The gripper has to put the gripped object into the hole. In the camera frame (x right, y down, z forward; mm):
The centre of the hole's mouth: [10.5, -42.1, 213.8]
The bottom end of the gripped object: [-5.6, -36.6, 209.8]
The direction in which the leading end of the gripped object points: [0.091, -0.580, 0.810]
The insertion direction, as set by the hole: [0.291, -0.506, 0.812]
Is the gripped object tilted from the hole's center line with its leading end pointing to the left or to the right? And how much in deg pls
left, 12°

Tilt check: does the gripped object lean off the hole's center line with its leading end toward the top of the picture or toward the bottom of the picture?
up

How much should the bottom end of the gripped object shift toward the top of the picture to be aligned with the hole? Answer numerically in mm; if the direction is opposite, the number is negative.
2.6

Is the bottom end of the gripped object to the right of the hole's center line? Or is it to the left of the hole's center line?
left
